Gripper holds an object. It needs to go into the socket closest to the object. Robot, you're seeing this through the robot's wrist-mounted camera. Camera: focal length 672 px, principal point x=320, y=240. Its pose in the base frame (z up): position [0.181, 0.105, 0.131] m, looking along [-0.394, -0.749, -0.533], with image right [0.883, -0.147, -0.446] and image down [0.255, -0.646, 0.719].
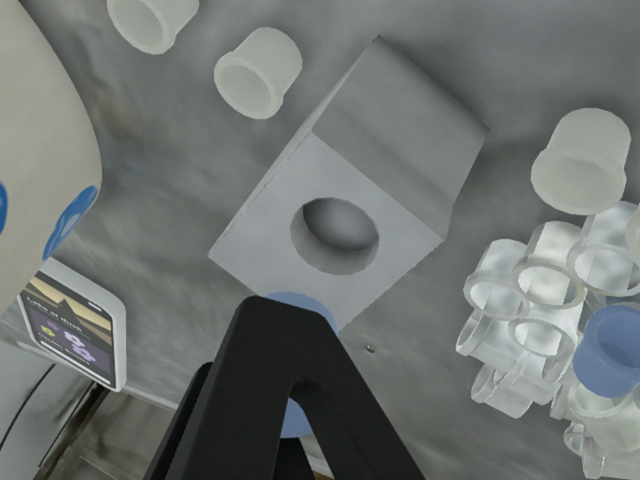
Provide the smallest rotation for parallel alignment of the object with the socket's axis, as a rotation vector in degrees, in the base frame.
[-2, -5, 2]
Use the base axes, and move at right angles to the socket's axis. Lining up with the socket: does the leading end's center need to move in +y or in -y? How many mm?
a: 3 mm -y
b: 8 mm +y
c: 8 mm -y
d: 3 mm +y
a
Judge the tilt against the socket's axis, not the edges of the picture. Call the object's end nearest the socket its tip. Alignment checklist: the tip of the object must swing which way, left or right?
right
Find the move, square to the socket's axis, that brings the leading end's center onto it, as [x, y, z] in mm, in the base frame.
[-1.0, -3.2, 1.3]
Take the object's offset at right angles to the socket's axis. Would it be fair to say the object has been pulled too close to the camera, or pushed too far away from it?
pulled
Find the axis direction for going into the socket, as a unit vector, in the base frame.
[-0.23, -0.30, -0.92]
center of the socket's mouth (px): x=334, y=237
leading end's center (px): x=292, y=326
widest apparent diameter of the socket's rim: 92 px
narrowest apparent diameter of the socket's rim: 74 px
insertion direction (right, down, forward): [0.26, -0.53, 0.81]
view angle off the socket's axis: 35 deg
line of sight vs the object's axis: 44 deg
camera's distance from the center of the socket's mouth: 15.1 cm
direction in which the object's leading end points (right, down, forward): [0.15, -0.57, 0.81]
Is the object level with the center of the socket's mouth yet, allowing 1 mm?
no
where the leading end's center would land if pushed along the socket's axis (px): x=338, y=225
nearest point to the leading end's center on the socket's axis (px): x=287, y=339
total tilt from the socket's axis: 6 deg
